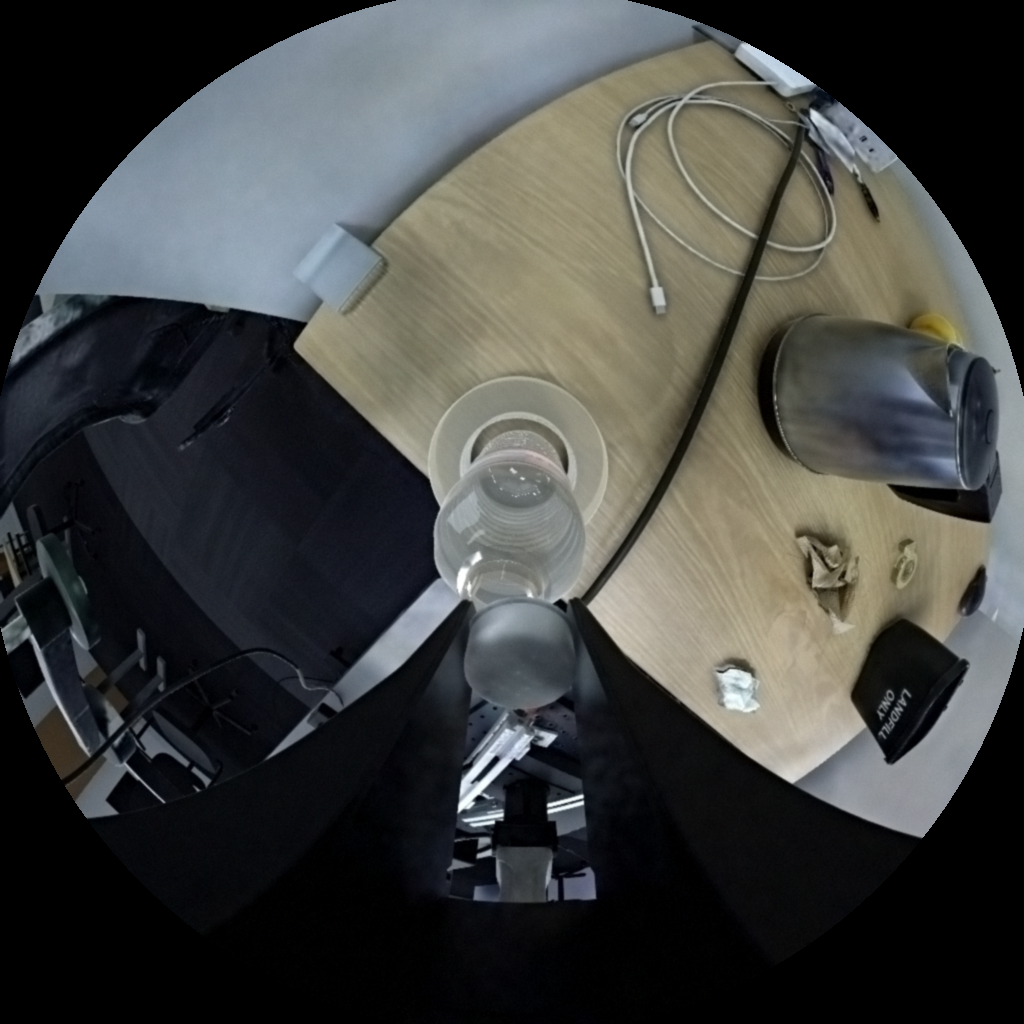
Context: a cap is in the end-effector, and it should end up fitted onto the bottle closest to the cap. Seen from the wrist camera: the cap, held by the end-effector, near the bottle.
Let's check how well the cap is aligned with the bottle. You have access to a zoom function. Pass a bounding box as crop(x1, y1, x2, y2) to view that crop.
crop(450, 540, 630, 720)
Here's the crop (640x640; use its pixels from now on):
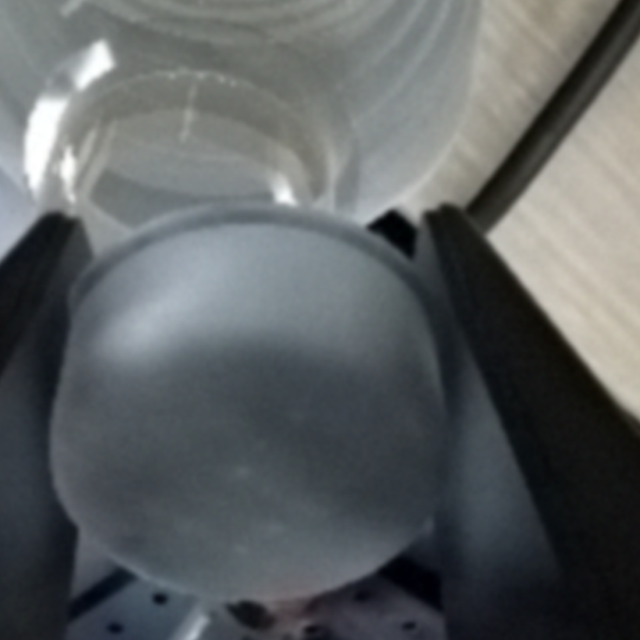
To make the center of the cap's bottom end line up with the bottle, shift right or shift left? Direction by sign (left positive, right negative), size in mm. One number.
6.2
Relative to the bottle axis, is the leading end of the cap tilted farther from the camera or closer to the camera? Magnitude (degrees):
1 degree farther
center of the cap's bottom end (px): (252, 364)
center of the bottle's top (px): (182, 245)
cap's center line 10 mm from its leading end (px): (249, 457)
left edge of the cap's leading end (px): (54, 346)
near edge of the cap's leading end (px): (270, 198)
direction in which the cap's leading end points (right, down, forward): [0.04, -0.31, 0.95]
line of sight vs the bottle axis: 35 degrees
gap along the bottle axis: 14.8 mm
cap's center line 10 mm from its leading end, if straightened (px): (248, 459)
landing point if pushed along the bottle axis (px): (257, 249)
